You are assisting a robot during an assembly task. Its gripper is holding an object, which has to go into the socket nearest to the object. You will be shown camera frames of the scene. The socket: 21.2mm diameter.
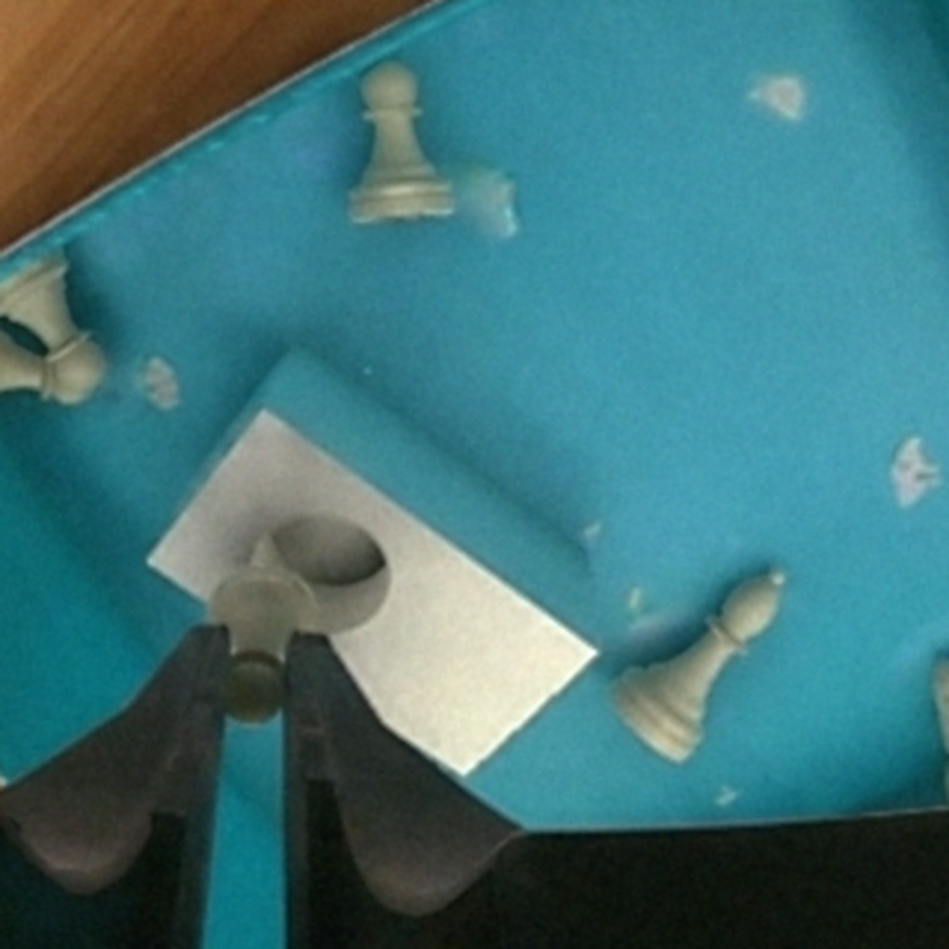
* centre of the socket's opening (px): (320, 575)
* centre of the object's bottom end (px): (263, 611)
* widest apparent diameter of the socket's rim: 140 px
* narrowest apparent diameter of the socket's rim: 120 px
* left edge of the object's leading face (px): (209, 597)
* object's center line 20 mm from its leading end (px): (252, 693)
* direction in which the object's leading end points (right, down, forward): [0.06, -0.42, 0.91]
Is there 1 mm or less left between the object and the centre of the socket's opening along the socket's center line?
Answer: no
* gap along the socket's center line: 7.7 mm
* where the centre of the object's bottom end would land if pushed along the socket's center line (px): (273, 585)
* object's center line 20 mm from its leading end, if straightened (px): (235, 689)
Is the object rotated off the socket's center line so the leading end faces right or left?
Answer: left
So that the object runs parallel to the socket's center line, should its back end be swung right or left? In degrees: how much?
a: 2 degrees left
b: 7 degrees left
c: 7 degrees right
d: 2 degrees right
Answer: b
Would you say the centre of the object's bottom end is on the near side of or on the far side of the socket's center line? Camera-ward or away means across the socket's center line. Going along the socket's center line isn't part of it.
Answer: far side
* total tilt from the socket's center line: 7 degrees
